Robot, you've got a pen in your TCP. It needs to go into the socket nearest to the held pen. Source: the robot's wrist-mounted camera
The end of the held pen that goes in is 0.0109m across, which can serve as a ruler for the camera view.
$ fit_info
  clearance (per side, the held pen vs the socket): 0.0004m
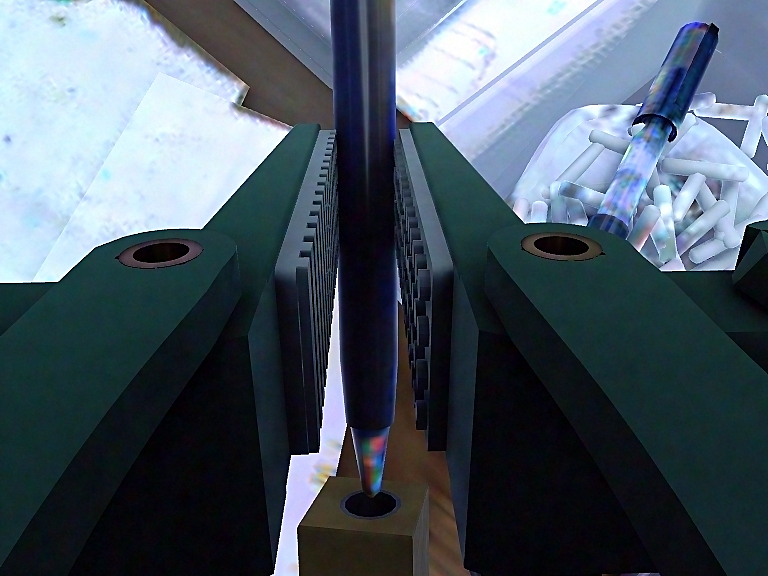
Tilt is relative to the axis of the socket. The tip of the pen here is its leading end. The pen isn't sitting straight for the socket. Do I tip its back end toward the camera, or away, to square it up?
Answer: Away
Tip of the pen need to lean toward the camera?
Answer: Yes
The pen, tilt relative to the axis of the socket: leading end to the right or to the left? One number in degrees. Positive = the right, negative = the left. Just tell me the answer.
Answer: 0
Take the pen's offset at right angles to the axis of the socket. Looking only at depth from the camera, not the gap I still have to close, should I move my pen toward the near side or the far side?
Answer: Toward the far side.
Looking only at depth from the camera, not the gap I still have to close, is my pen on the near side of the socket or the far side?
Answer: It's on the near side.
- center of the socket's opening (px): (370, 503)
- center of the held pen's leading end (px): (371, 496)
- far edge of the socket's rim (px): (370, 491)
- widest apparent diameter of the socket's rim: 51 px
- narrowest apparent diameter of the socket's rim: 26 px
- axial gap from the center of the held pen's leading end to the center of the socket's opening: 2.5 mm
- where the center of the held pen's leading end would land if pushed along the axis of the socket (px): (371, 507)
